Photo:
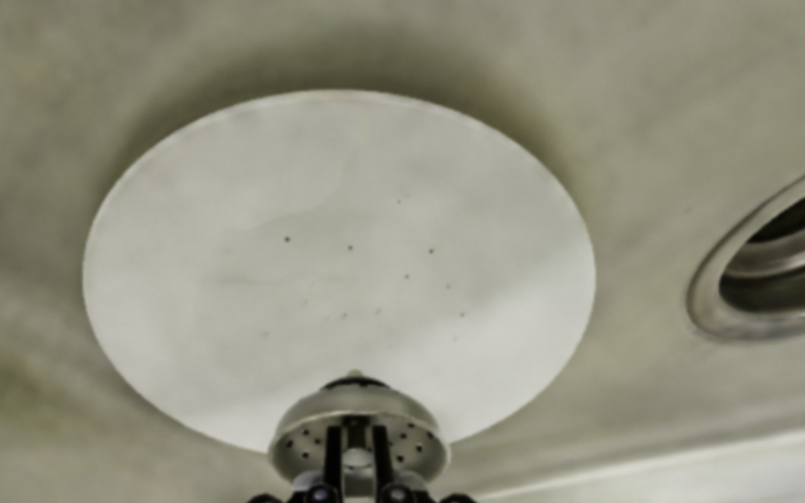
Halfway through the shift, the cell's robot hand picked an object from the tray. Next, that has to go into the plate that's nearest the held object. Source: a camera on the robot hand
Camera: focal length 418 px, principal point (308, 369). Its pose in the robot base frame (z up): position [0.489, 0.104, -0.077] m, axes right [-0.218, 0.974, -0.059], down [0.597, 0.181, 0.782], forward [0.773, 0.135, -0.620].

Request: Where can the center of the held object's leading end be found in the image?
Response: (354, 372)
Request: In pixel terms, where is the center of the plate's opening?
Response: (336, 356)
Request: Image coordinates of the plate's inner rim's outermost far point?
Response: (338, 457)
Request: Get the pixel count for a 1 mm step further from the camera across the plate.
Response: 1.3
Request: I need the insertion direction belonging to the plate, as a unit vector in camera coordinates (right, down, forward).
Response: [0.06, -0.78, 0.62]
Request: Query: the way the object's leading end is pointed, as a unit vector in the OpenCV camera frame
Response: [0.05, -0.77, 0.64]
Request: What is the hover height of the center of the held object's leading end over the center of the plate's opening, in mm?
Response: 2.4 mm
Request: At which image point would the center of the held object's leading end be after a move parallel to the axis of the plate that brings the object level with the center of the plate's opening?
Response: (354, 368)
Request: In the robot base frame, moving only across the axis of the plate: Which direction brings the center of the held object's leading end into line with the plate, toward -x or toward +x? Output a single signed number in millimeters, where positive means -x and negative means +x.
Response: 7.2
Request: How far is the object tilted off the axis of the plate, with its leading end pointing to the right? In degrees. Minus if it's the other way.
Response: -1
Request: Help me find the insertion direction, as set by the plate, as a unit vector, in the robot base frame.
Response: [0.00, 0.00, -1.00]
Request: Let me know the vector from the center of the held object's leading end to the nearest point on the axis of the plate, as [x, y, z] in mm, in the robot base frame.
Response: [-7.2, -11.7, 0.0]
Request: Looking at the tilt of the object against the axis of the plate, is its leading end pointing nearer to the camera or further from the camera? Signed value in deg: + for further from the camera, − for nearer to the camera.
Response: 1
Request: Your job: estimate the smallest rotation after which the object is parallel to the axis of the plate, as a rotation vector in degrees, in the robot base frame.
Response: [0, 1, 0]
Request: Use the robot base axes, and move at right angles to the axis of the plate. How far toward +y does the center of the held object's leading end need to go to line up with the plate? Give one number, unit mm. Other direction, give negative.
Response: -11.7
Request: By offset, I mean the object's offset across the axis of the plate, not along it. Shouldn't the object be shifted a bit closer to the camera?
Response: Yes
